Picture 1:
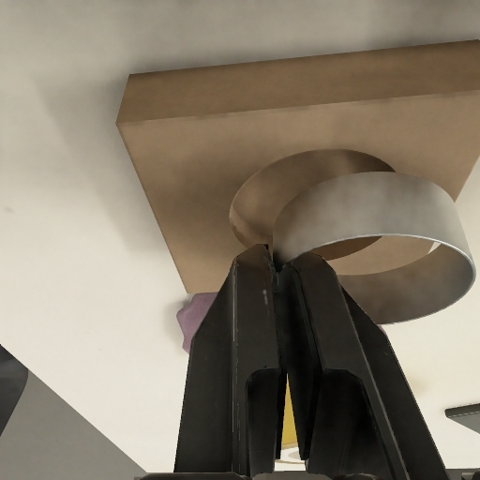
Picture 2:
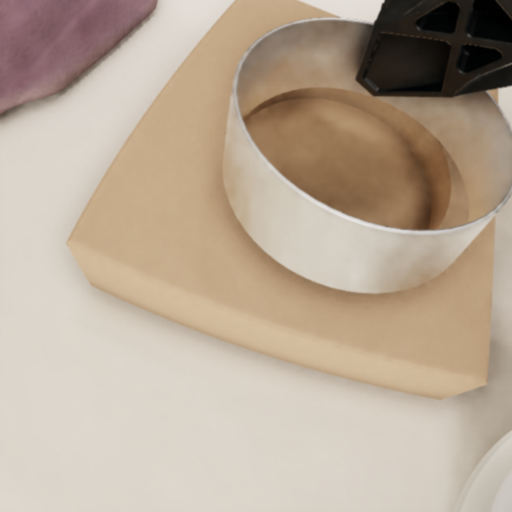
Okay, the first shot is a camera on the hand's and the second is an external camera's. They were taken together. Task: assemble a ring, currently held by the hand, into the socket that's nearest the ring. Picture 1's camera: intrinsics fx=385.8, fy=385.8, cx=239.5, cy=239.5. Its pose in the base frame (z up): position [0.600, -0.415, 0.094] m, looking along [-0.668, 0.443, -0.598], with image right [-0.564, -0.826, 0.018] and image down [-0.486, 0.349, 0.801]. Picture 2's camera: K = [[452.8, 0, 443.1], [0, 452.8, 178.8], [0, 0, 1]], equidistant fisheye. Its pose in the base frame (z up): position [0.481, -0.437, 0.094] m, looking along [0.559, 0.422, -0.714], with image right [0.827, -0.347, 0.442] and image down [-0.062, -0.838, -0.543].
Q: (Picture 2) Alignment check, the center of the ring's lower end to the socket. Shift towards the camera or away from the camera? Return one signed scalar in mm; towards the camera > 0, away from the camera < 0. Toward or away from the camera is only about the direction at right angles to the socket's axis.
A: -10
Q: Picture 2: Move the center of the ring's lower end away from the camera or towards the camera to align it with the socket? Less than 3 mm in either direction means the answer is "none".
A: away
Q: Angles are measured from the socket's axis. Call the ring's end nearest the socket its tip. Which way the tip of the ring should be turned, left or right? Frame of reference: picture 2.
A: It should be turned to the left.
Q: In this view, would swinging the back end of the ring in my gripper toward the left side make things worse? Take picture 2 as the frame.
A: Yes
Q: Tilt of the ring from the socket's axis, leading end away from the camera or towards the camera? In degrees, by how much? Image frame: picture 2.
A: towards, 5 degrees
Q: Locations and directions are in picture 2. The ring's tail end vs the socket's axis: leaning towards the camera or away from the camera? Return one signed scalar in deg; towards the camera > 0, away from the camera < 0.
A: -5
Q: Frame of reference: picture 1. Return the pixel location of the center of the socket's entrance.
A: (315, 216)
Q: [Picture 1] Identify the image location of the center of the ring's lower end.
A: (360, 233)
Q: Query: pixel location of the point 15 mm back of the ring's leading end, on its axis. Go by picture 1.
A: (366, 281)
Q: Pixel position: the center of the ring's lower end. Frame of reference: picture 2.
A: (354, 173)
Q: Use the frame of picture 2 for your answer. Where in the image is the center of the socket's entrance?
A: (343, 153)
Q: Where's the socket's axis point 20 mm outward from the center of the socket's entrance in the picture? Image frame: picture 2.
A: (376, 88)
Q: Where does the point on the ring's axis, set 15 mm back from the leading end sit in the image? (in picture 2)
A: (382, 113)
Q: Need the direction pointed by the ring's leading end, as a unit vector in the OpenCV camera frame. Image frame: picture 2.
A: [-0.42, 0.62, 0.66]
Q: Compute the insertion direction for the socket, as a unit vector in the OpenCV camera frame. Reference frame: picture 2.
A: [-0.44, 0.54, 0.71]
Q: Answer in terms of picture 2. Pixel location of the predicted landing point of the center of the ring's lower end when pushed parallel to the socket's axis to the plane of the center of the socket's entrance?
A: (341, 198)
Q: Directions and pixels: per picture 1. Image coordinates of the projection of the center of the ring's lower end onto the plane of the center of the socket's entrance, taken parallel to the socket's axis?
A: (353, 208)
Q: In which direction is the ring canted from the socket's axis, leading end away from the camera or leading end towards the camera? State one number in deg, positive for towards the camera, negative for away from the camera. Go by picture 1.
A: 1
